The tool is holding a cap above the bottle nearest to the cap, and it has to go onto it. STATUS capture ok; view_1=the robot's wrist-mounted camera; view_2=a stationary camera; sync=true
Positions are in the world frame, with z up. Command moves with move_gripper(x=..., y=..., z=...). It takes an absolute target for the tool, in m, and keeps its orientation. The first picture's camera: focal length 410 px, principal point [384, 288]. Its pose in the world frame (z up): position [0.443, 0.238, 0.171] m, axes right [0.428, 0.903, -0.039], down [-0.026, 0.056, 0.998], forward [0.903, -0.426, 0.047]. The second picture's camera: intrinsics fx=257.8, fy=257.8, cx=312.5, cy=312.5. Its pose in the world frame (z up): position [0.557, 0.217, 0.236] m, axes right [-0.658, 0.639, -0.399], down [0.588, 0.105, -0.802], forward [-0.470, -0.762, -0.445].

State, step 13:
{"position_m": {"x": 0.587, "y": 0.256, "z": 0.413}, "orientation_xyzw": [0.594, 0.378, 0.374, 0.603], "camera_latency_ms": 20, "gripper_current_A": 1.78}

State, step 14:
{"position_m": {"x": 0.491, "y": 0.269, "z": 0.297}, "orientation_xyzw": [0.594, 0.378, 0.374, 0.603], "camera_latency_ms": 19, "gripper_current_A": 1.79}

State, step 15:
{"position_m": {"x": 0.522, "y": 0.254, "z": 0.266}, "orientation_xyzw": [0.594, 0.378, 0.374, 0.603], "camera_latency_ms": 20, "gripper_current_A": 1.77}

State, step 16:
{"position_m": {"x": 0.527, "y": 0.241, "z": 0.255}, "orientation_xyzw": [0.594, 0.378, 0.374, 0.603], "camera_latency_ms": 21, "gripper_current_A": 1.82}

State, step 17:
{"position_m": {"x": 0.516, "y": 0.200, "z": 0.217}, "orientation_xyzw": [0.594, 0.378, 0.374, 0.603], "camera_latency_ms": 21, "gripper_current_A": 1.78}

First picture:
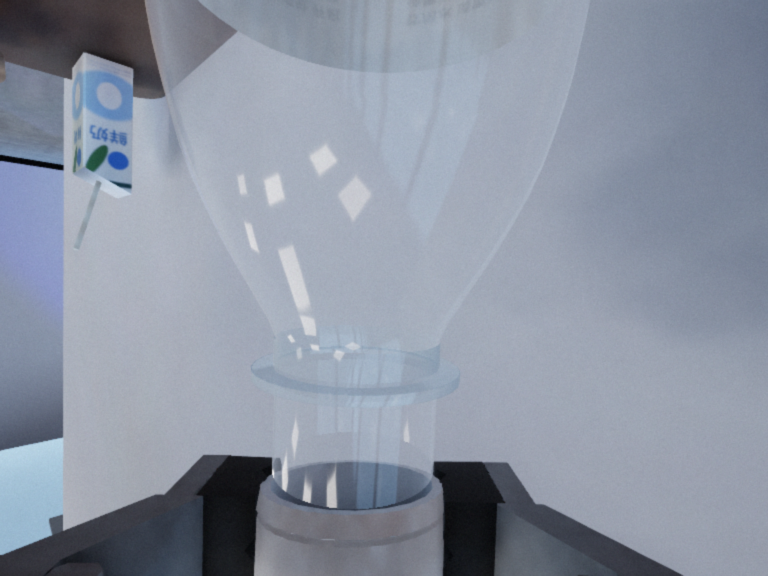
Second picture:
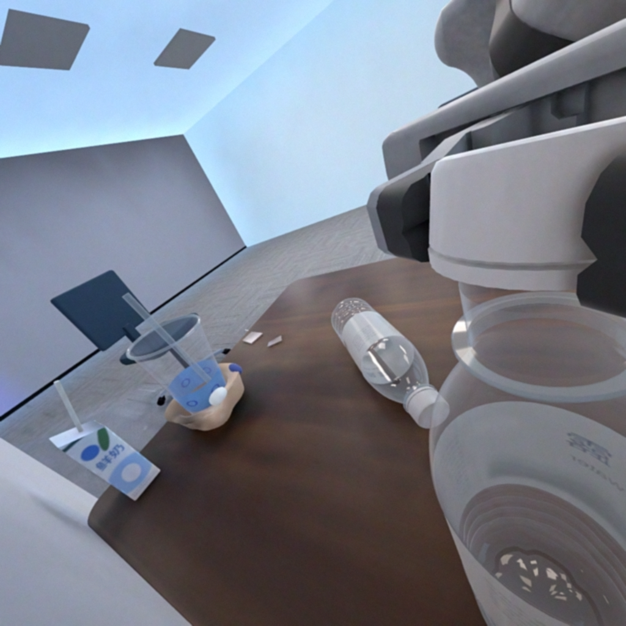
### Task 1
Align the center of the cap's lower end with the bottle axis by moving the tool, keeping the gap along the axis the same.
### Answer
move_gripper(x=0.514, y=0.201, z=0.217)
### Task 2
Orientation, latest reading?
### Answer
[0.594, 0.378, 0.374, 0.603]
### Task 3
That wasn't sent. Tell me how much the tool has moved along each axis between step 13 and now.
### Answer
{"x": -0.071, "y": -0.056, "z": -0.196}
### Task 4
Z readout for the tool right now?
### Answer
0.217 m
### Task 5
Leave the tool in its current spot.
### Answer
move_gripper(x=0.516, y=0.200, z=0.217)
